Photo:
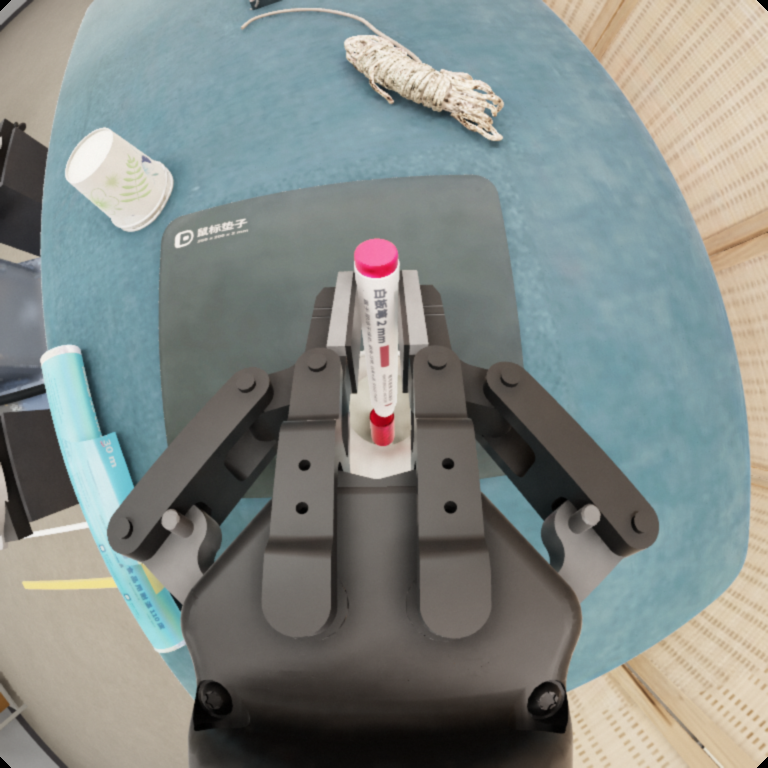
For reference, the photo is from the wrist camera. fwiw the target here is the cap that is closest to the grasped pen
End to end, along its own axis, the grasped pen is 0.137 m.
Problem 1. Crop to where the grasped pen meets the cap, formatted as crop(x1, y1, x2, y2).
crop(320, 360, 420, 460)
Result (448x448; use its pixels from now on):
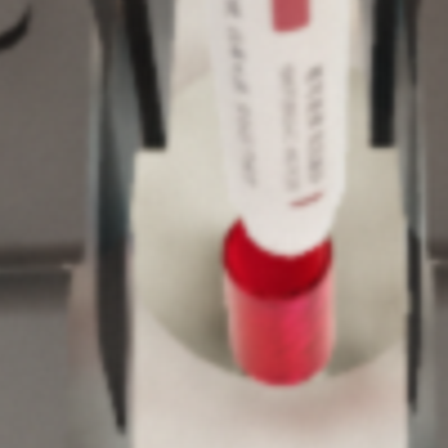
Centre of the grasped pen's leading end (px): x=290, y=247
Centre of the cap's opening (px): x=277, y=251
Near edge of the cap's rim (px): x=279, y=294
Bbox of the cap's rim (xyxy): [228, 208, 325, 294]
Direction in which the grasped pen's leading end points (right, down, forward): [0.02, 0.43, 0.90]
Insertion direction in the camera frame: [0.02, 0.54, 0.84]
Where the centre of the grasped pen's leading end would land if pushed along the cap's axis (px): x=290, y=260
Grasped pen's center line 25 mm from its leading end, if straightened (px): x=286, y=154
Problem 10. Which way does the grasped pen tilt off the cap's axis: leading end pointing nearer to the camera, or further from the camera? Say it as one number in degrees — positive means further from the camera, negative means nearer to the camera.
7
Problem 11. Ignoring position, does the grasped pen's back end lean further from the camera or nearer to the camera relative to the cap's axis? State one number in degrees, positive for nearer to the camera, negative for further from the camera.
7
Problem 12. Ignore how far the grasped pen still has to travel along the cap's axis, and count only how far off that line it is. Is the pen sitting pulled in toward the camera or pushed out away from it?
Pulled in toward the camera, 2 mm.
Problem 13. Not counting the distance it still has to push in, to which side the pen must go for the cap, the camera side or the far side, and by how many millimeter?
To the far side, 2 mm.
